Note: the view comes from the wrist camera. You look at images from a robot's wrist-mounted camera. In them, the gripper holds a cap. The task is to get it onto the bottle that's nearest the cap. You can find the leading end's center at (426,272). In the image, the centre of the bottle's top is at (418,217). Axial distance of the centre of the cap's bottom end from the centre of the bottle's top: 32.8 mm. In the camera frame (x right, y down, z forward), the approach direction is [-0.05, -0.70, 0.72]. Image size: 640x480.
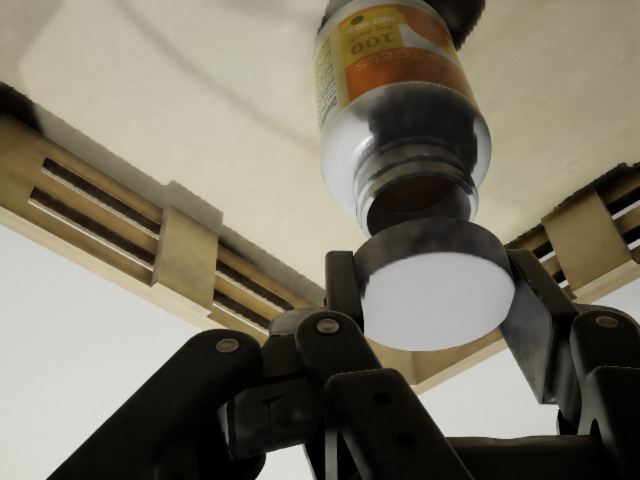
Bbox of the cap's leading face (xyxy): [347, 216, 507, 318]
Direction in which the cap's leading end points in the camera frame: [-0.02, -0.74, 0.67]
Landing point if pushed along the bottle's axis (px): (407,189)
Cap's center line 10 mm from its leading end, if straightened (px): (433,302)

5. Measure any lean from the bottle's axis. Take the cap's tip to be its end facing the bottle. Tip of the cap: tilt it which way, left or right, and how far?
3° to the left

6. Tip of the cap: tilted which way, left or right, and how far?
3° to the right

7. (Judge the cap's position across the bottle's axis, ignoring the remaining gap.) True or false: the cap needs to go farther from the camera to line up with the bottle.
True

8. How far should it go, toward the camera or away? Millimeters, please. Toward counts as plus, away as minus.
-12 mm

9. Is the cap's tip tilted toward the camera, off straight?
Yes.
